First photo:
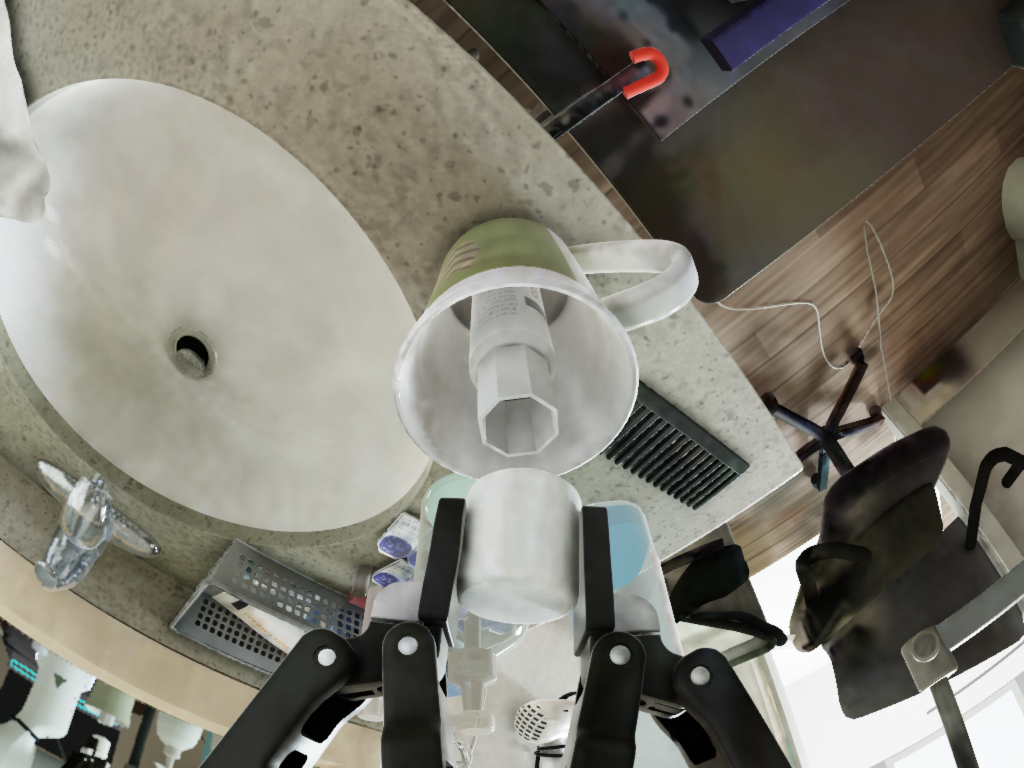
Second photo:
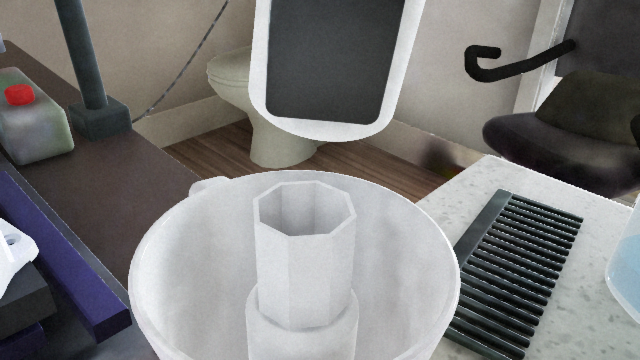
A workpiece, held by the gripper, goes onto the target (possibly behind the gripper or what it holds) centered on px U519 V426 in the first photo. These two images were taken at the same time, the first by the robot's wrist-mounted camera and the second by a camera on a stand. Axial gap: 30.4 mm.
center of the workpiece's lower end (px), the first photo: (524, 500)
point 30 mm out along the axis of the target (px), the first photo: (526, 490)
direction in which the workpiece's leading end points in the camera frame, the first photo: [0.08, -0.66, 0.75]
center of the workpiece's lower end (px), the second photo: (320, 103)
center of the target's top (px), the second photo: (303, 207)
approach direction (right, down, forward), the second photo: [-0.03, 0.85, 0.52]
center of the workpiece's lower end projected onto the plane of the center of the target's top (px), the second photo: (317, 208)
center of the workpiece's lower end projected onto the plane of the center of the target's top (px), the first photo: (517, 435)
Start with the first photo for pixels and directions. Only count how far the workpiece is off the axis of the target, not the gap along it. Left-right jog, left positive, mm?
-0.8 mm
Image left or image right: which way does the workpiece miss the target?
Image left
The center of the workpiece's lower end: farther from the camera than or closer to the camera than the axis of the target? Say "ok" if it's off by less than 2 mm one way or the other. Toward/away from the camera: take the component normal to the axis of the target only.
farther
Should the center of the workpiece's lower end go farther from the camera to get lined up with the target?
no
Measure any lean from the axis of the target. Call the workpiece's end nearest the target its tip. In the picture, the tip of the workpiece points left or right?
right
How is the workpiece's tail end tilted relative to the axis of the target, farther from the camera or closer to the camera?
farther
